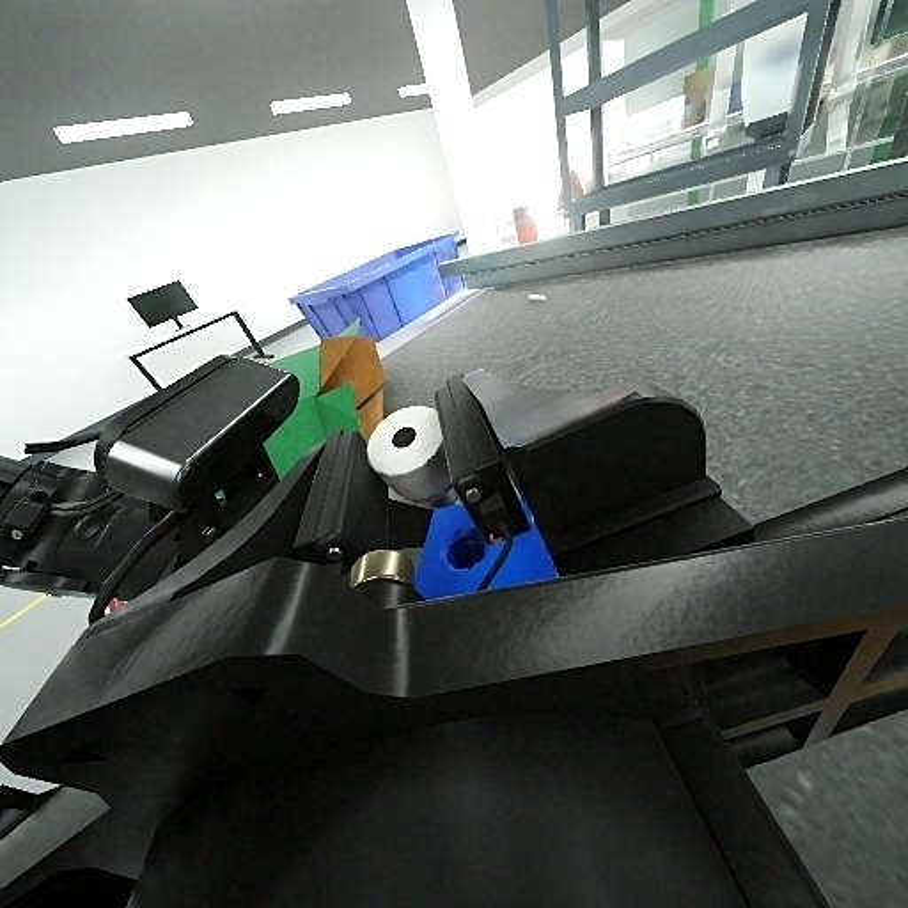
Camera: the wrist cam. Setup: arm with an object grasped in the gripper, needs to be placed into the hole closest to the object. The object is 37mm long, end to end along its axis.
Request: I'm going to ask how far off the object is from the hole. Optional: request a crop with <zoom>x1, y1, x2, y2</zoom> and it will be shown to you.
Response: <zoom>290, 320, 580, 610</zoom>
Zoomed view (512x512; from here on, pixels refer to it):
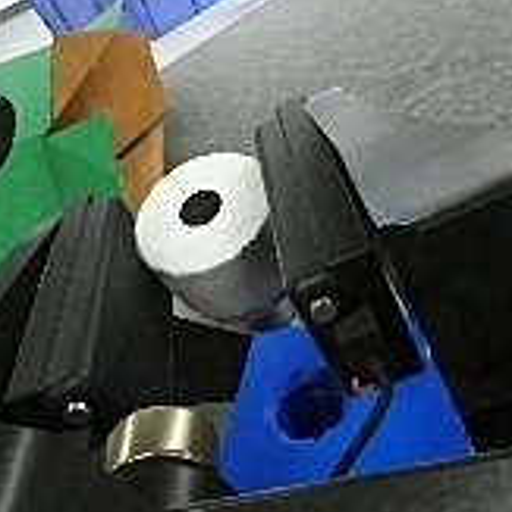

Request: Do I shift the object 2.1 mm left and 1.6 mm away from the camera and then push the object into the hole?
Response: No. Swing the object's upper end 7° right and 16° away from the camera, pivoting on its lower end. Then make that move, and push it straight in.

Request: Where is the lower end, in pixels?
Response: [273, 309]

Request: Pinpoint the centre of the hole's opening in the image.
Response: [306, 403]

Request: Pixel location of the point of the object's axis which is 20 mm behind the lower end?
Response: [238, 260]

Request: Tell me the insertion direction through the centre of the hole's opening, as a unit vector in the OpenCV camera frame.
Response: [0.30, 0.77, 0.56]

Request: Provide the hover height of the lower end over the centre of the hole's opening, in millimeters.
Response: 33.1

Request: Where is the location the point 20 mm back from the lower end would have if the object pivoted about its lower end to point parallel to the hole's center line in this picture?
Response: [242, 237]

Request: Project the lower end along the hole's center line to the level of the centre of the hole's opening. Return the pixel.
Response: [316, 404]
